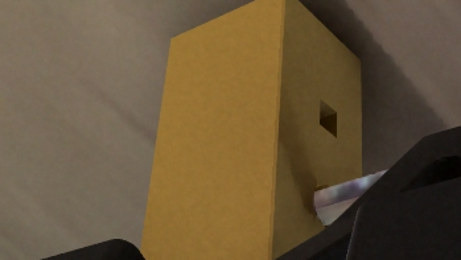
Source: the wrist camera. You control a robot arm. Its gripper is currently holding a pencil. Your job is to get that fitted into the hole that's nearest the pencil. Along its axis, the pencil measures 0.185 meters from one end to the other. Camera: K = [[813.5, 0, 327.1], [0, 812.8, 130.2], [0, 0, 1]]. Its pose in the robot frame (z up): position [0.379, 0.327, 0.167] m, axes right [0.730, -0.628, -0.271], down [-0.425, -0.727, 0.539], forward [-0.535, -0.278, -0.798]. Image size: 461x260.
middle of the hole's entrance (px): (327, 206)
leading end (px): (319, 208)
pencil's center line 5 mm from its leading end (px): (343, 201)
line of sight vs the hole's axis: 60°
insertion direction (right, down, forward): [-0.83, 0.28, 0.47]
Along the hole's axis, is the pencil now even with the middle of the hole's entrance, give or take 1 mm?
yes
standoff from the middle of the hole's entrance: 1.0 mm
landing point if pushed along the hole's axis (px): (315, 209)
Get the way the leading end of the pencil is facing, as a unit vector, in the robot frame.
[-0.95, 0.26, 0.14]
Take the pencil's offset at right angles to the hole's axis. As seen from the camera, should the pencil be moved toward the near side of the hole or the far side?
far
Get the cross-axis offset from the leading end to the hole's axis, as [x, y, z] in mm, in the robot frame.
[-0.4, -2.4, -4.1]
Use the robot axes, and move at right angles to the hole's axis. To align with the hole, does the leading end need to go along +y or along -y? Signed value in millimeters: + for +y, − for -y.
-2.4
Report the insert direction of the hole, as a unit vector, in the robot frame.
[-0.98, 0.19, 0.00]
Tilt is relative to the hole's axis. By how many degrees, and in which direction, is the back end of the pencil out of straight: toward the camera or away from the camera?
9°, away from the camera
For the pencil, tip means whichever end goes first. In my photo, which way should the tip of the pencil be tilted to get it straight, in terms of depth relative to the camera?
Away from the camera
